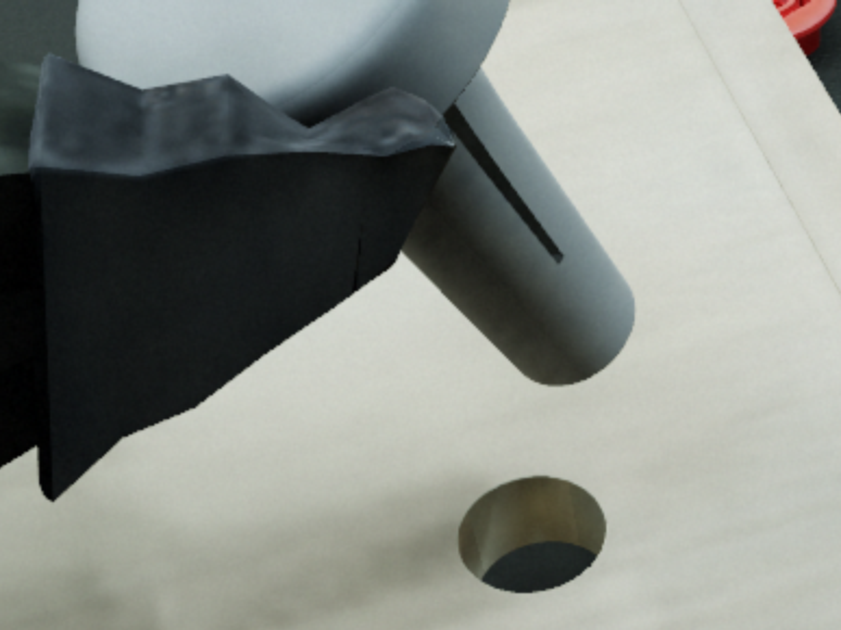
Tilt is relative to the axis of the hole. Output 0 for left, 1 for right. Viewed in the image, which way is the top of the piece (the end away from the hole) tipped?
0

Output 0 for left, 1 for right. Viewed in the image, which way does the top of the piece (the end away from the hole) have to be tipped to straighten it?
1

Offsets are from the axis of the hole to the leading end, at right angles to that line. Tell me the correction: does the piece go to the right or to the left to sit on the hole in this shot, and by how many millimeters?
To the left, 8.2 millimeters

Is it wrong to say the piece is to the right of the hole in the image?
No

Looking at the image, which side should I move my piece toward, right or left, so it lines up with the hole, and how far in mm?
Left, 8.2 mm

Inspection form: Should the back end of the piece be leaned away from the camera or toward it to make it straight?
The back end should be leaned 9° away from the camera.

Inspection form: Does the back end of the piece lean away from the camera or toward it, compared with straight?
The back end leans 9° toward the camera.

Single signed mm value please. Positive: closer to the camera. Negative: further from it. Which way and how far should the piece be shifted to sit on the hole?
2.6
